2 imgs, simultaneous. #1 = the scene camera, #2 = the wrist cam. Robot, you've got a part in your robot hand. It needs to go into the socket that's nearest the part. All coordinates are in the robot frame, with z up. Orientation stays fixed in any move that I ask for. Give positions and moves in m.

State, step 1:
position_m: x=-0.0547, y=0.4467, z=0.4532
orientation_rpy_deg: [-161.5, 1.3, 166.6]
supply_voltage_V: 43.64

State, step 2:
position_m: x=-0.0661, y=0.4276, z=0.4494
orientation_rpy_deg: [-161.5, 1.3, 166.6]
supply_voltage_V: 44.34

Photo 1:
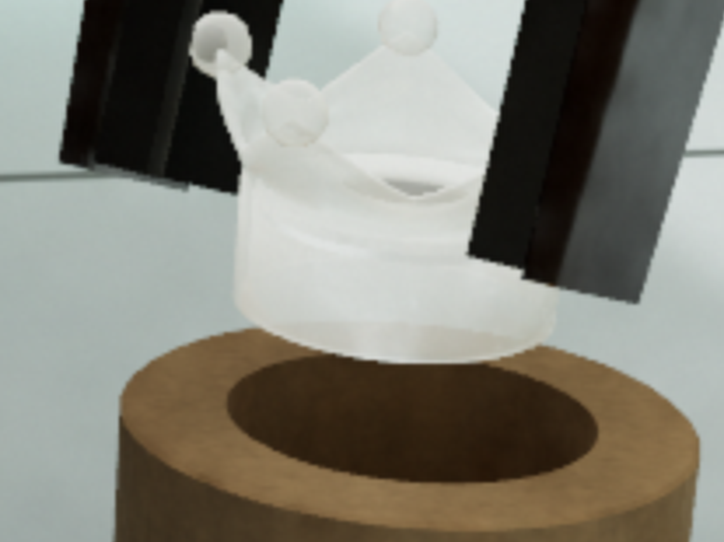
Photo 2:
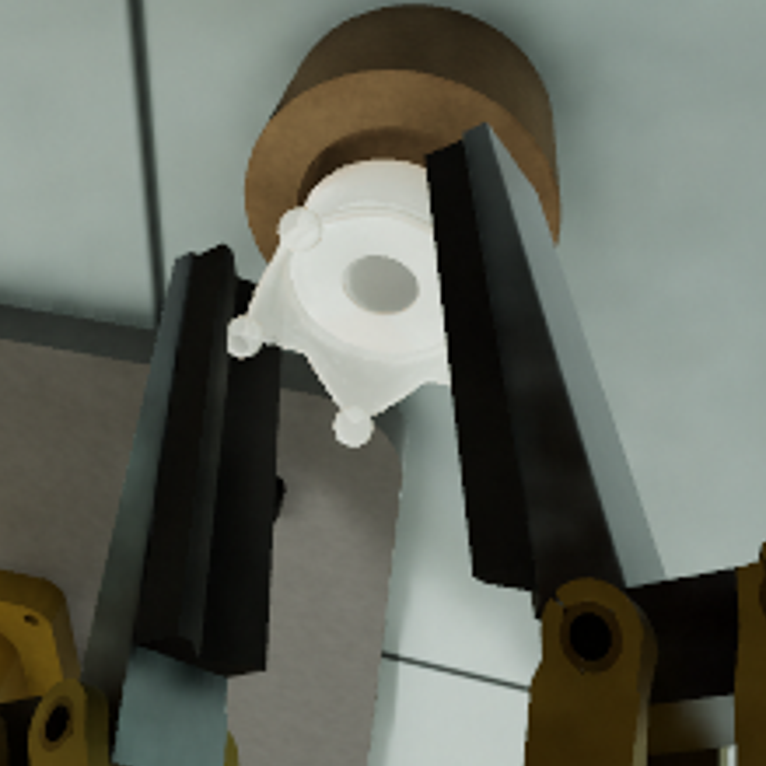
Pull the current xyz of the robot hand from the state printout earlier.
x=-0.0661, y=0.4276, z=0.4494
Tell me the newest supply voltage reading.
44.34 V
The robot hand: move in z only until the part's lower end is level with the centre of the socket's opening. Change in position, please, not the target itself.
x=0.0000, y=0.0000, z=-0.0137
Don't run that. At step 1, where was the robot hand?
x=-0.0547, y=0.4467, z=0.4532
